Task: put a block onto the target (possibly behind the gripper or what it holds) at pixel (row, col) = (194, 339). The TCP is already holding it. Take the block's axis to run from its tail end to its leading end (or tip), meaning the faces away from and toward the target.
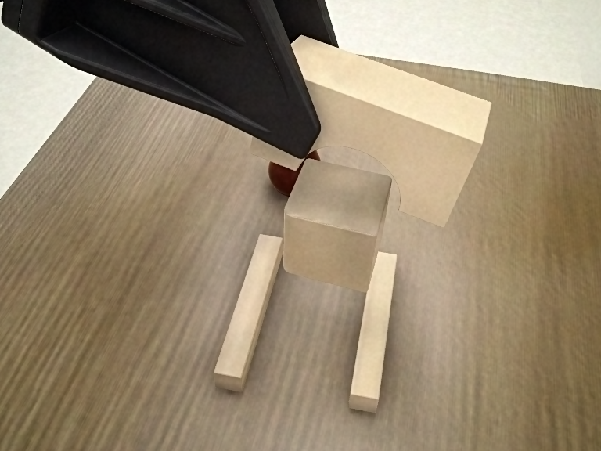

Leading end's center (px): (356, 168)
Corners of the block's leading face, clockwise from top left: (281, 115), (456, 181), (443, 228), (248, 153)
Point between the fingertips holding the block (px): (329, 119)
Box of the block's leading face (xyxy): [248, 115, 456, 228]
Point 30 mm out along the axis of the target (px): (346, 120)
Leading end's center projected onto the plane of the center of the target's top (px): (353, 192)
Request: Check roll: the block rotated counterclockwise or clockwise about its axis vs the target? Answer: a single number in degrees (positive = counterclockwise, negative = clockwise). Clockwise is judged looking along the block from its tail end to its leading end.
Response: -3
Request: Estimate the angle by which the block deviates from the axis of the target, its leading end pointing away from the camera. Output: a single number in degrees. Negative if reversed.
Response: -11
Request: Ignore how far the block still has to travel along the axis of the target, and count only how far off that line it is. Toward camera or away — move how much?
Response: 1.5 mm toward the camera.
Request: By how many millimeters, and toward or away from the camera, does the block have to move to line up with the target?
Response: 1.5 mm toward the camera.
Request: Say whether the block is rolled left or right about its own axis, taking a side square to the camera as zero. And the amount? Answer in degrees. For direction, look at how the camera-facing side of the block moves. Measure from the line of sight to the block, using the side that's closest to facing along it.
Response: 6° left
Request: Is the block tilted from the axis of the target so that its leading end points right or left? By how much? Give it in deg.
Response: 10° left
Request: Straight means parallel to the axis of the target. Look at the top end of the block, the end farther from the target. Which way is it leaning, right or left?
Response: Right
